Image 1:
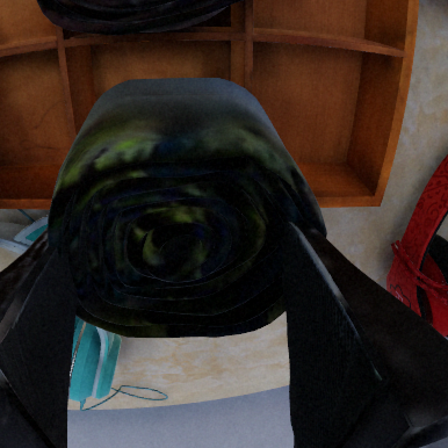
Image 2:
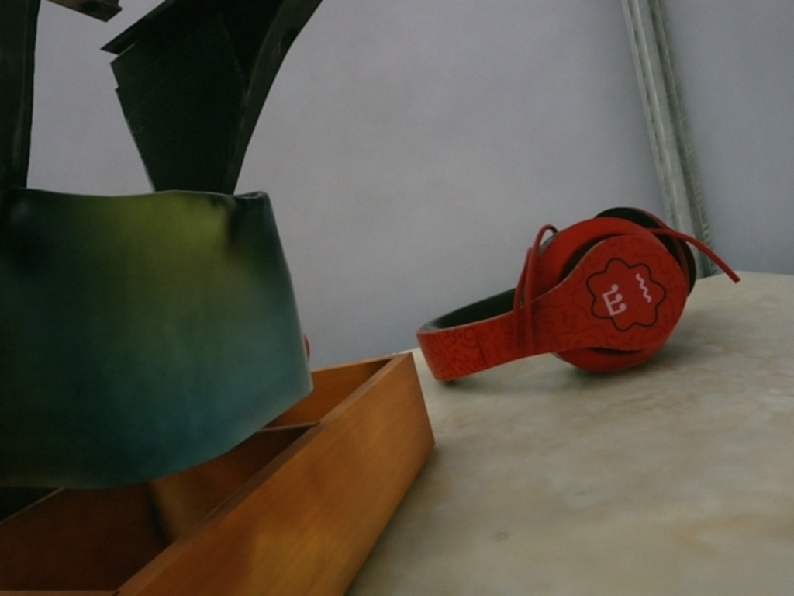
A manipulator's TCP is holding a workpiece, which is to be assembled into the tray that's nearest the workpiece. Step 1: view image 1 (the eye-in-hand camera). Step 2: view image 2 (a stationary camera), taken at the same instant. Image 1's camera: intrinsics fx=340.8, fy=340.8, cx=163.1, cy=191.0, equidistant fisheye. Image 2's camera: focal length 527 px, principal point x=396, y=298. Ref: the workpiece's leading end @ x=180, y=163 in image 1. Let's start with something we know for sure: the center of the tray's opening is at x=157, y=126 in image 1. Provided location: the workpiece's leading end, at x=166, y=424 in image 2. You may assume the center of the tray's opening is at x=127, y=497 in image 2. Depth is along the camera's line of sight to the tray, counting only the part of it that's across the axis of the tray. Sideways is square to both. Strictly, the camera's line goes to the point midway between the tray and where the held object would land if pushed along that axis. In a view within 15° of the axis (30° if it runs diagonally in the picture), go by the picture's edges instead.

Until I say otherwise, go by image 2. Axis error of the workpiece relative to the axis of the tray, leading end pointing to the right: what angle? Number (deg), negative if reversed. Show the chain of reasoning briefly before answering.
Leading end at x=166, y=424
50 mm back along its center line: x=130, y=260
If it were straight, that would be at x=118, y=263
The difference has a component of 12.0 px to the right
At about 3.79 px/mm, that's 12.0 / 3.79 = 3.2 mm
Its rear end leans asin(3.2 / 50) = 4° that way, so its leading end points to the left
So: -4

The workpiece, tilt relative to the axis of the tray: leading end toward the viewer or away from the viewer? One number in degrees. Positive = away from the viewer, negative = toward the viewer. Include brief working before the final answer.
If it were straight, the workpiece would be seen about 79° from end-on
It's seen about 76° from end-on
Its rear end leans 79 - 76 = 3° toward the viewer, so its leading end points away from the viewer
So: 3

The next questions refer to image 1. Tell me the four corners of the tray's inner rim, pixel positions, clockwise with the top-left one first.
x=64, y=47, x=245, y=39, x=237, y=198, x=87, y=200

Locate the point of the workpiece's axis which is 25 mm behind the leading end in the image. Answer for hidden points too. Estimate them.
x=180, y=197

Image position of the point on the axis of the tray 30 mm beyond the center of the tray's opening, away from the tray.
x=152, y=152

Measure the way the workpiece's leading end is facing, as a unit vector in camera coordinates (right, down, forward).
[0.03, -0.58, 0.81]

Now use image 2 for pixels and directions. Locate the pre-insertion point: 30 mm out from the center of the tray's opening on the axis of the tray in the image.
x=97, y=400

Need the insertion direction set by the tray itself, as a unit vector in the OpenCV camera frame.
[0.25, 0.96, 0.09]

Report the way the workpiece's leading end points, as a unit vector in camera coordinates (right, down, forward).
[0.17, 0.98, 0.11]

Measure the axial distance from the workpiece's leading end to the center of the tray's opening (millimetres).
17.1

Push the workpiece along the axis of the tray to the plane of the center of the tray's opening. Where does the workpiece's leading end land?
x=183, y=476

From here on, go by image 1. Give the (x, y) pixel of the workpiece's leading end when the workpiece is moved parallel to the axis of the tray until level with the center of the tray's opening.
x=180, y=148
